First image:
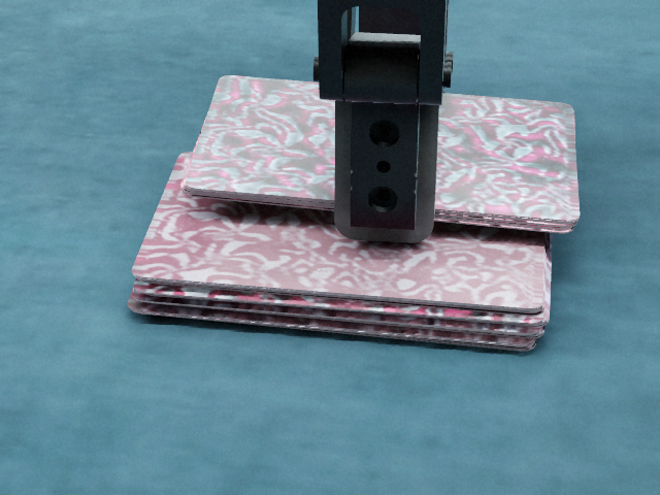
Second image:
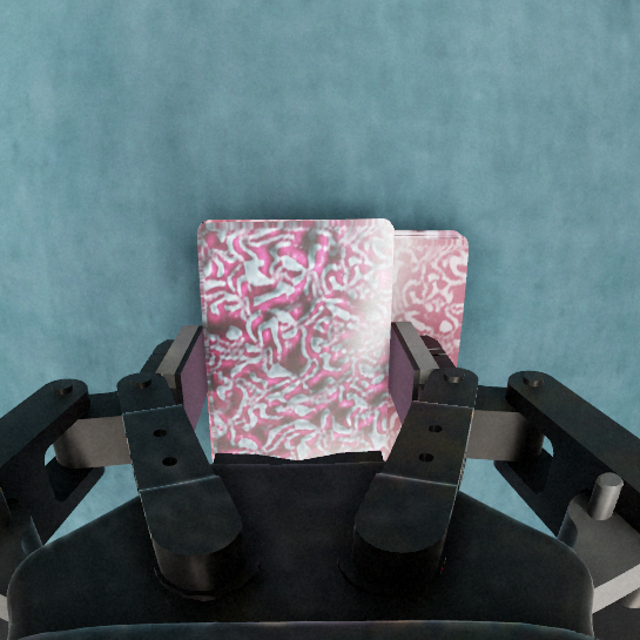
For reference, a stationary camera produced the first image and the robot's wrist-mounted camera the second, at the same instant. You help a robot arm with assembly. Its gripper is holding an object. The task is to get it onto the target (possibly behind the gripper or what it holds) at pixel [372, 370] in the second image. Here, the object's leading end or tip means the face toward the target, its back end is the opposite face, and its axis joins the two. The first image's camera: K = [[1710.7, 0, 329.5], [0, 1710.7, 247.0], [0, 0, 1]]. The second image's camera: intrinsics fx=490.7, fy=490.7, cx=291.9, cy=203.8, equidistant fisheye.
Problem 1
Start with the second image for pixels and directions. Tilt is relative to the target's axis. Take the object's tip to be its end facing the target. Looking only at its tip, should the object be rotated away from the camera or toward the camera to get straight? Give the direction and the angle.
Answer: Toward the camera, 1.6°

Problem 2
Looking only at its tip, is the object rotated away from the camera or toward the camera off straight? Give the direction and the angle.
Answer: Away from the camera, 1.6°

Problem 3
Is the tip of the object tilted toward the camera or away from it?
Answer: away

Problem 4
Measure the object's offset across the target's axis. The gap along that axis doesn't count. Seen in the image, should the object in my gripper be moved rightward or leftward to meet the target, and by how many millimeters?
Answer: Rightward, 24 mm

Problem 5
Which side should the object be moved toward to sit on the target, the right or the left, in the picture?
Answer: right

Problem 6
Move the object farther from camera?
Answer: Yes

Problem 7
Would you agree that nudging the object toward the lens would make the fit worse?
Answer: Yes

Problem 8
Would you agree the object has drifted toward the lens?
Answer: Yes
